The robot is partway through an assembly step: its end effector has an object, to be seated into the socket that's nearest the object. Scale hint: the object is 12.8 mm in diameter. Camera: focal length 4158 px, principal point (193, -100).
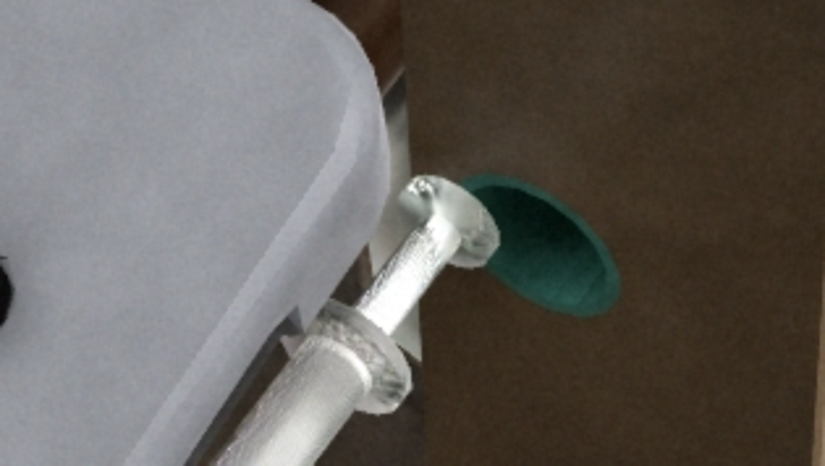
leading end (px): (452, 216)
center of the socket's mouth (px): (535, 245)
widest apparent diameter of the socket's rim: 165 px
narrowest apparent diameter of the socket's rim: 84 px
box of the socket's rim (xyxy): [465, 185, 606, 304]
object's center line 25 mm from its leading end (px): (301, 411)
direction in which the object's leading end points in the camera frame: [0.56, -0.64, 0.53]
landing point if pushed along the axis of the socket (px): (461, 204)
